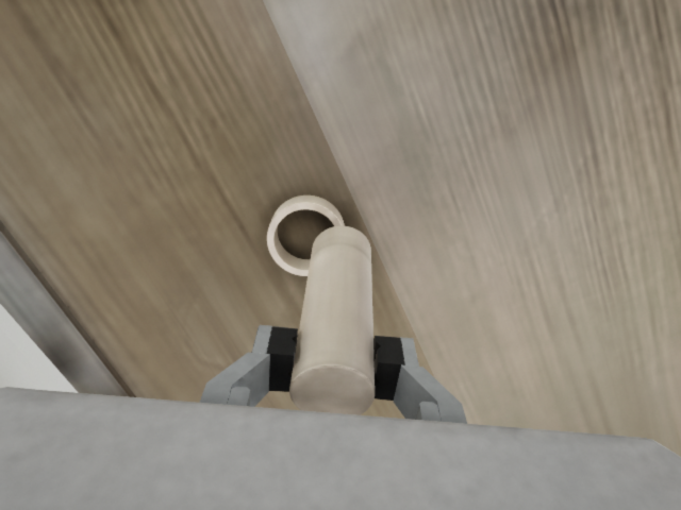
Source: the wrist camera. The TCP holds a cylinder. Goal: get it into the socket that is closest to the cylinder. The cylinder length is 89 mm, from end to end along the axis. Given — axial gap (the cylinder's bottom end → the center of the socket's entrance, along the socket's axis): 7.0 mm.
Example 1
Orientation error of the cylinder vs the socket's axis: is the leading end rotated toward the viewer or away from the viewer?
toward
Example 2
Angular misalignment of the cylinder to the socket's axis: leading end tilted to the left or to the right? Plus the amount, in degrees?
1° right
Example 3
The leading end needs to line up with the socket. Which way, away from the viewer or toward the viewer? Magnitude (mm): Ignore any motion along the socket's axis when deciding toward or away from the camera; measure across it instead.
0.9 mm toward
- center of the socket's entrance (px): [306, 240]
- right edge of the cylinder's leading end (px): [370, 253]
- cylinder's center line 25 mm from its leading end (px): [339, 280]
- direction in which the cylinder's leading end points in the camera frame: [0.03, -0.56, 0.83]
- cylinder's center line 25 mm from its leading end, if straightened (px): [341, 270]
